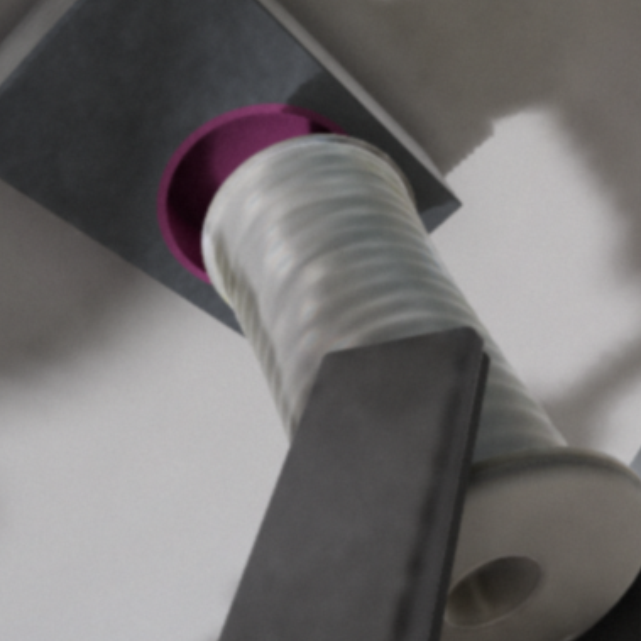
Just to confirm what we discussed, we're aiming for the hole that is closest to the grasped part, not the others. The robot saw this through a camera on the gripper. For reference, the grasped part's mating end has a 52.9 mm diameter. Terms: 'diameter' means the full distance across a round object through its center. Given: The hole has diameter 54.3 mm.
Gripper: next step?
Swing the grasped part's rear end 3° left, pivoting on its leading end. Move the grasped part 8 mm left and 7 mm farther from the camera. Then slide it straight in.
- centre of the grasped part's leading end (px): (312, 235)
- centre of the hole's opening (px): (267, 205)
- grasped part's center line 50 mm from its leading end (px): (376, 362)
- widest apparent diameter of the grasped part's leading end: 219 px
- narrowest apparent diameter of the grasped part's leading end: 183 px
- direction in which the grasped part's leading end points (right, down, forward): [-0.32, -0.55, 0.77]
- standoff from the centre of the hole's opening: 31 mm
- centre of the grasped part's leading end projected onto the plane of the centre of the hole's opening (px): (287, 175)
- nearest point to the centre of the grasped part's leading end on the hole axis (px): (289, 267)
